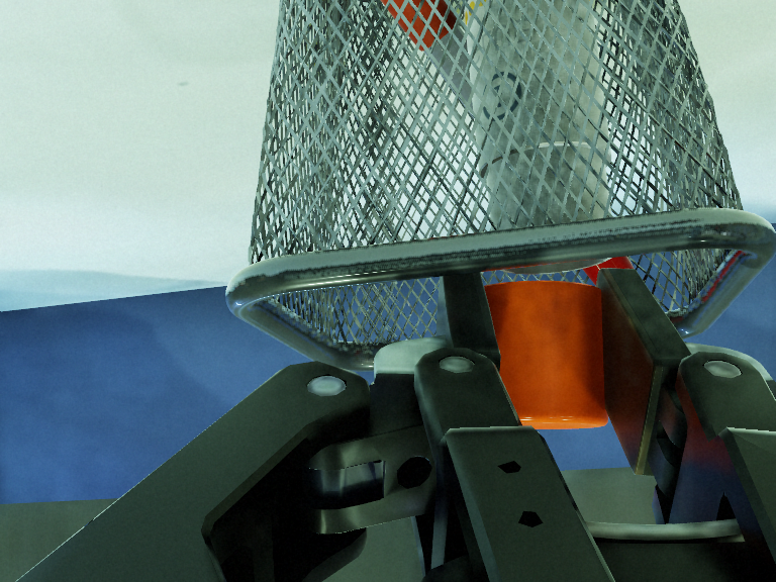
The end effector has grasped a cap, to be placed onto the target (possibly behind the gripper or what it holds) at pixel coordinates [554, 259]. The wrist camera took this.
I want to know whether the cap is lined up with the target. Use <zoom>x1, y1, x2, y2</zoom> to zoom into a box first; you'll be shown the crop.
<zoom>350, 170, 660, 480</zoom>
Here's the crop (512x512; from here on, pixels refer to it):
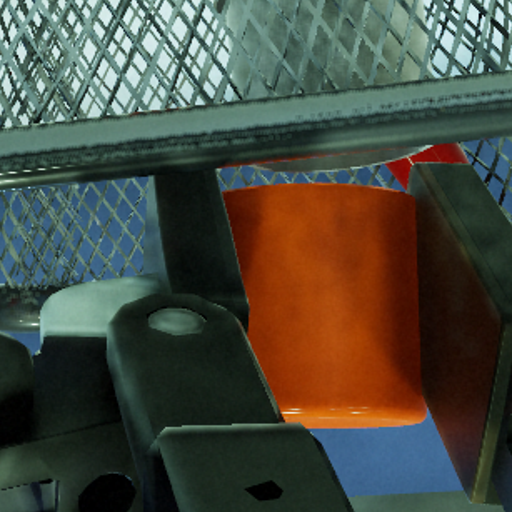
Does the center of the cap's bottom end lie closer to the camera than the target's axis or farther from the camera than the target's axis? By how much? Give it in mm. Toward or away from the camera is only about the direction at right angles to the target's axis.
Closer, 2.3 mm
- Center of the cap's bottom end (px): (302, 206)
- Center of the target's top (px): (338, 148)
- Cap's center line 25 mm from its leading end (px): (307, 421)
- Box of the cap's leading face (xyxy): [186, 182, 420, 227]
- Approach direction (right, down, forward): [-0.06, -0.97, 0.23]
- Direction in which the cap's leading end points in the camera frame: [0.01, -0.98, 0.20]
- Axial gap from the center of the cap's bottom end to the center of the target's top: 7.1 mm
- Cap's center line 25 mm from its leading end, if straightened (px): (324, 420)
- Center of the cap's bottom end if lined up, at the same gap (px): (345, 206)
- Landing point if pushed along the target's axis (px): (296, 148)
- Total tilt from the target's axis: 5°
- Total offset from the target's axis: 5.4 mm
